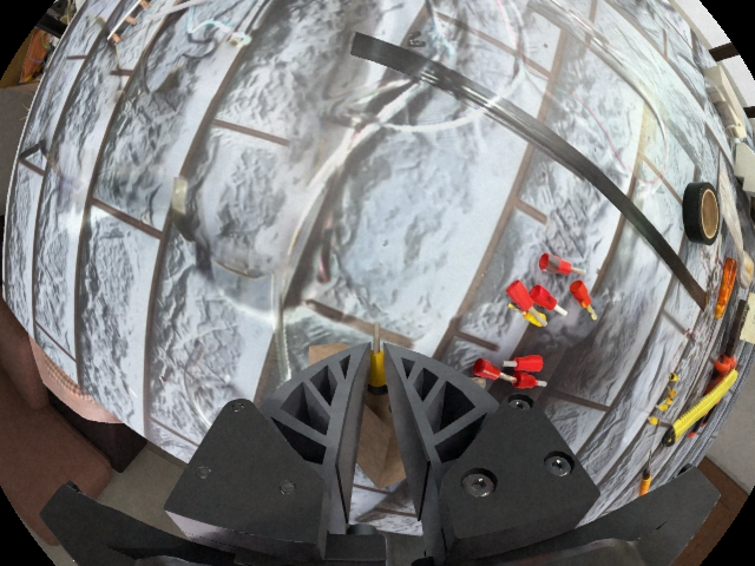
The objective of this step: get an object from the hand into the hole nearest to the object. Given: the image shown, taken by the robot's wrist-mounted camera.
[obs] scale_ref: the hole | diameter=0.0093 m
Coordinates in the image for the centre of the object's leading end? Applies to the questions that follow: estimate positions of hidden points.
(377, 381)
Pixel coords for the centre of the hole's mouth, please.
(377, 388)
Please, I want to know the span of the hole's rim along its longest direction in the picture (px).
22 px
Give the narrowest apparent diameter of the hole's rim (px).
11 px
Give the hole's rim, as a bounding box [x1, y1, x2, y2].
[366, 382, 388, 393]
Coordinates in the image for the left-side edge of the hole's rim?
(366, 386)
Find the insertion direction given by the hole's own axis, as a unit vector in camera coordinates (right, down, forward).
[-0.12, 0.97, 0.20]
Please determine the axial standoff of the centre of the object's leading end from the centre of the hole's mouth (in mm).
3 mm
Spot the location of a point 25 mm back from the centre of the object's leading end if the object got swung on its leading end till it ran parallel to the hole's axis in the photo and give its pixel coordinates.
(384, 327)
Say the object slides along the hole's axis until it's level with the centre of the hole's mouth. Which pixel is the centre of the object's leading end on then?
(376, 387)
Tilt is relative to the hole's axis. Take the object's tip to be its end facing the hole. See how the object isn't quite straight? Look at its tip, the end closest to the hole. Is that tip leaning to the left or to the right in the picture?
Right
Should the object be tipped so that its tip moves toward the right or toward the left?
Its tip should move toward the left.
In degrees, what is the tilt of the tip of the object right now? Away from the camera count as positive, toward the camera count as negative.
+4.6°
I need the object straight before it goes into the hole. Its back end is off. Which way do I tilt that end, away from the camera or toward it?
Away from the camera.
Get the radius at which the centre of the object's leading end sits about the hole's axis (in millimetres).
1 mm
